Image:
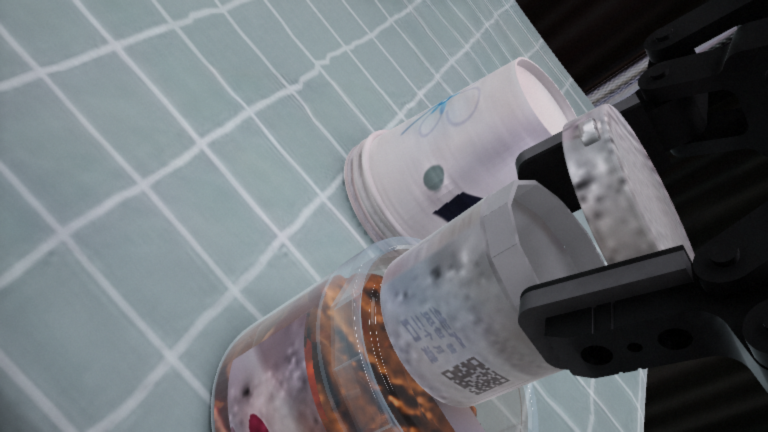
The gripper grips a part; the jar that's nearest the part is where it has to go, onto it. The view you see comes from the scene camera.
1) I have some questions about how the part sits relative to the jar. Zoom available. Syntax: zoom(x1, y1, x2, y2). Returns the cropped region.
zoom(400, 92, 740, 432)
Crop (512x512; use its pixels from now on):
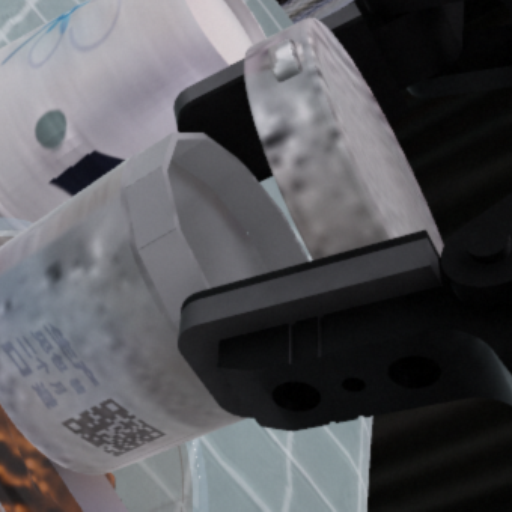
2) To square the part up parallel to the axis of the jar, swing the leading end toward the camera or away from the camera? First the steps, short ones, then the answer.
If it were straight, the part would be seen about 73° from end-on
It's seen about 79° from end-on
Its back end leans 79 - 73 = 6° away from the camera, so its leading end points toward the camera
Answer: away
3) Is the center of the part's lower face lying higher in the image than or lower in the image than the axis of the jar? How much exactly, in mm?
2.2 mm higher
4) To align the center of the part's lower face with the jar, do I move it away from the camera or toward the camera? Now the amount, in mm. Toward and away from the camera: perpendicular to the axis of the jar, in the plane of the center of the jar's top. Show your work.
Leading end at x=323, y=197, jar at x=252, y=251
Gap along the axis ≈ 16.1 mm
Pushed straight on, it lands at x=241, y=242
Its miss has a component of 4.7 px toward the camera
Scale that way ≈ 2.16 px/mm
Offset = 4.7 / 2.16 = 2.2 mm
Answer: 2.2 mm away
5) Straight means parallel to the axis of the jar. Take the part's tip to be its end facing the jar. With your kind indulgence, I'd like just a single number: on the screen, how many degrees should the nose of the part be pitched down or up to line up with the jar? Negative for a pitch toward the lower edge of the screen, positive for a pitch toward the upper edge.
-6°
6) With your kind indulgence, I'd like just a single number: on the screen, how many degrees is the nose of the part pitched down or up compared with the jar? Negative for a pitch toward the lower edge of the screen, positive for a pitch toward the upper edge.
+6°
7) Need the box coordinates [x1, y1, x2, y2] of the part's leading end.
[242, 46, 399, 358]
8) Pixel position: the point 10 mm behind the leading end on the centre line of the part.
x=383, y=172
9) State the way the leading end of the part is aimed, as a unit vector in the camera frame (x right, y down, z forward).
[-0.80, 0.40, 0.46]
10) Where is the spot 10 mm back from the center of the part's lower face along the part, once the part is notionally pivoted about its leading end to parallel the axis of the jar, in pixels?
x=379, y=167
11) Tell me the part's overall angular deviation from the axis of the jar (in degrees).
8
